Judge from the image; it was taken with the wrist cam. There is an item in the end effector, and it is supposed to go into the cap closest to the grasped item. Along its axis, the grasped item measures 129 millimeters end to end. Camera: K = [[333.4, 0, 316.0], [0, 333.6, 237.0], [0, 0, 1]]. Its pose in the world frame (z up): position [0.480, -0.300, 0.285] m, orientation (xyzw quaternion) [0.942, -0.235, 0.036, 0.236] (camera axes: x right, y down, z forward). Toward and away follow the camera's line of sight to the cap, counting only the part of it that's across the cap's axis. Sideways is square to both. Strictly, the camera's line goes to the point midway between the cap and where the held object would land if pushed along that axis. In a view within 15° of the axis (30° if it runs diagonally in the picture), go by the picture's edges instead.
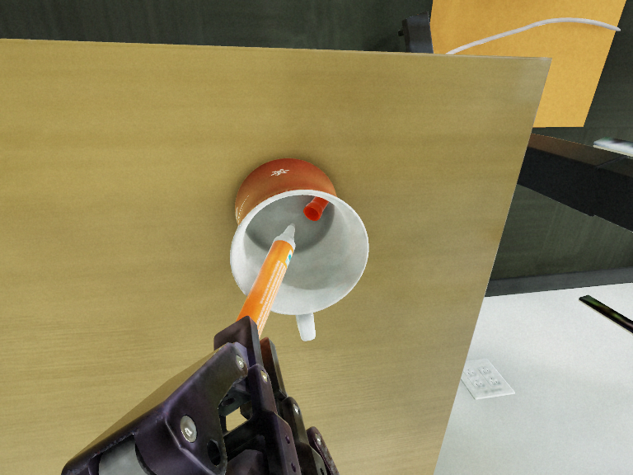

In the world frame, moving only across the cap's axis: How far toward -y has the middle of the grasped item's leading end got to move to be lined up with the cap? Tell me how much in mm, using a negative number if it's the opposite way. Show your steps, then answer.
Move to the right ≈ 6.7 mm, along [0.43, -0.84, 0.34]
Move away from the viewer ≈ -5.4 mm, along [-0.63, -0.55, -0.55]
y: 6.7 × -0.84 + -5.4 × -0.55 = -2.7 mm
Answer: +2.7
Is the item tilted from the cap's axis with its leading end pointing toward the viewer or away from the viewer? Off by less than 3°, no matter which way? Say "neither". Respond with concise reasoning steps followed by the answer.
If it were straight, the item would be seen about 51° from end-on
It's seen about 40° from end-on
Its tail end leans 51 - 40 = 11° toward the viewer, so its leading end points away from the viewer
Answer: Away
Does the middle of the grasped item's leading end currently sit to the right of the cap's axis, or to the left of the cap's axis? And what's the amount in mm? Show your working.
Leading end at [293, 224], cap at [311, 213]
Gap along the axis ≈ 16.8 mm
Pushed straight in, it lands at [302, 212]
Its miss has a component of 8.1 px to the left
Scale that way ≈ 1.21 px/mm
Offset = 8.1 / 1.21 = 6.7 mm
Answer: 6.7 mm left
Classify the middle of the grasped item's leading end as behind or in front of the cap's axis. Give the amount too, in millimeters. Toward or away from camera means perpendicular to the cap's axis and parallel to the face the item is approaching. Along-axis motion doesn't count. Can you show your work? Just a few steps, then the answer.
Leading end at [293, 224], cap at [311, 213]
Gap along the axis ≈ 16.8 mm
Pushed straight in, it lands at [302, 212]
Its miss has a component of 4.4 px away from the viewer
Scale that way ≈ 0.81 px/mm
Offset = 4.4 / 0.81 = 5.4 mm
Answer: 5.4 mm behind
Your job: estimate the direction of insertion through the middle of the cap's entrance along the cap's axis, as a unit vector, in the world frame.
[0.65, 0.02, -0.76]
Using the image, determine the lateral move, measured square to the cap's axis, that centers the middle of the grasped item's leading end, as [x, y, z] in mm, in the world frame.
[6.3, -2.7, 5.3]
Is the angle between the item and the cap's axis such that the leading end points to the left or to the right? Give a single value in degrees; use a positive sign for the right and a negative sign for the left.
-9
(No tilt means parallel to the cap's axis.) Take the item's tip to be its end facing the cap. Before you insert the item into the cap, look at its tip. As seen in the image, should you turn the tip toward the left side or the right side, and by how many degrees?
The right side, 9 degrees
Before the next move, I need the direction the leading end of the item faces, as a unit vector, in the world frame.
[0.42, 0.04, -0.90]
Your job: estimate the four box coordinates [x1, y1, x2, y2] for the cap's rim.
[304, 207, 318, 219]
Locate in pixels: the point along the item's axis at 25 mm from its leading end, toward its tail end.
[284, 244]
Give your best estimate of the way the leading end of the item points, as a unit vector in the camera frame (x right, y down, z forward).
[0.20, -0.61, 0.76]
